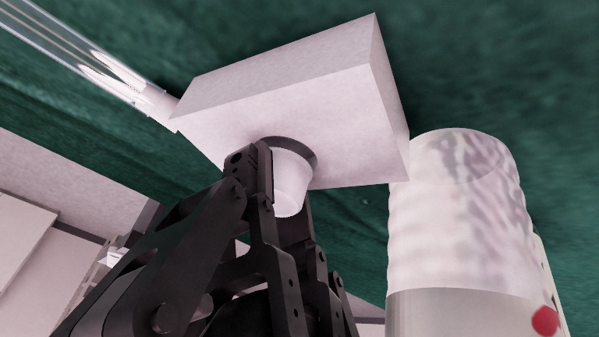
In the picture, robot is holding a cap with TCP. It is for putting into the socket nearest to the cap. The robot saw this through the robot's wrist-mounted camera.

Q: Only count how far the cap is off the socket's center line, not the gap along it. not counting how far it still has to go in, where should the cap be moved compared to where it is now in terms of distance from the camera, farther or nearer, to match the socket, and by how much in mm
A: nearer, 6 mm
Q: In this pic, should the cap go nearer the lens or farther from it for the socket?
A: Nearer
